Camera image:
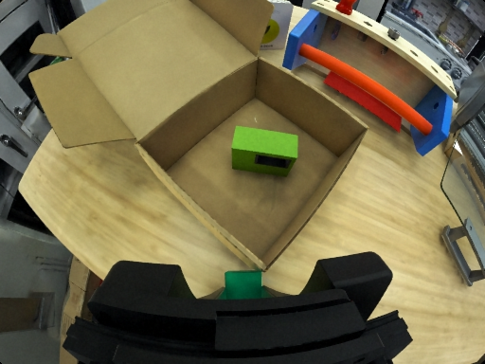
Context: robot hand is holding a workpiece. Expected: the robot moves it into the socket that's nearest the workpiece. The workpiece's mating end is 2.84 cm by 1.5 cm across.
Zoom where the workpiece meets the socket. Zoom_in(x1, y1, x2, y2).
zoom_in(160, 94, 430, 364)
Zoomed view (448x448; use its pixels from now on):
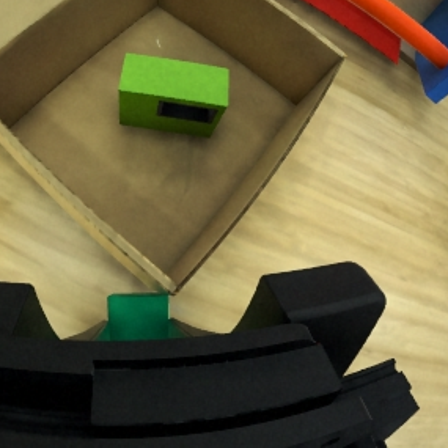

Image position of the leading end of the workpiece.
(138, 294)

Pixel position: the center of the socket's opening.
(186, 112)

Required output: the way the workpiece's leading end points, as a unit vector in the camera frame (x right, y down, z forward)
[-0.03, -0.95, 0.32]

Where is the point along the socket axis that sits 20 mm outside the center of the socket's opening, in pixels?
(183, 143)

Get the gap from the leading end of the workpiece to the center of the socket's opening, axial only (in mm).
105

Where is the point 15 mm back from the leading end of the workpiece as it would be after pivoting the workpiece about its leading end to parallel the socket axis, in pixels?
(134, 324)

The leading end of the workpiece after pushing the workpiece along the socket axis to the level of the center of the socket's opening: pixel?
(164, 103)

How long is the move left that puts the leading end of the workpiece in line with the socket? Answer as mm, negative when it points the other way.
-13

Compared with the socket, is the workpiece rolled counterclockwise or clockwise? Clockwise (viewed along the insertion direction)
Counterclockwise

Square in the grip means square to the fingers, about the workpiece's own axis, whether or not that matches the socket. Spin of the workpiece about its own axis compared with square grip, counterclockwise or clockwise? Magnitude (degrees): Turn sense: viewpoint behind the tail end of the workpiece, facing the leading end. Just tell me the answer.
8° counterclockwise

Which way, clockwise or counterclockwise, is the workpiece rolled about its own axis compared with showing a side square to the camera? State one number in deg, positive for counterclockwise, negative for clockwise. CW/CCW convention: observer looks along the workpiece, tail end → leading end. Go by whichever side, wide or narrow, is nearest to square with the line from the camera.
+7

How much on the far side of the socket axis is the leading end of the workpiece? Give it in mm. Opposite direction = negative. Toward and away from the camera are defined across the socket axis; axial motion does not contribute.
-8

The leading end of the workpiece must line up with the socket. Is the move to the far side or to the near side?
Far side

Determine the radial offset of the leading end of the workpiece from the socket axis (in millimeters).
15
